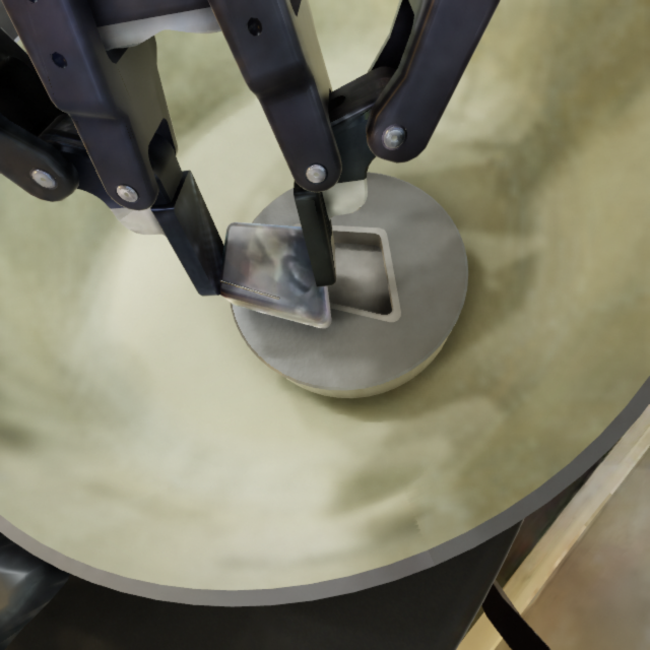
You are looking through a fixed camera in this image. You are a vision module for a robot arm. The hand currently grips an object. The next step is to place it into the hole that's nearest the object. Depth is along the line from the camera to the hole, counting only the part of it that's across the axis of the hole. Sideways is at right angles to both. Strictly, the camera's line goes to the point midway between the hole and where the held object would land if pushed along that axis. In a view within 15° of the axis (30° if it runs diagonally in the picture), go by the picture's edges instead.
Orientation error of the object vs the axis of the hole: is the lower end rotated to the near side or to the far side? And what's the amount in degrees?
far side, 4 degrees
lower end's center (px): (284, 282)
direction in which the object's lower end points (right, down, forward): [0.16, 0.24, 0.96]
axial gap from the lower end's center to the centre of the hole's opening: 5 mm
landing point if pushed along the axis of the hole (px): (287, 287)
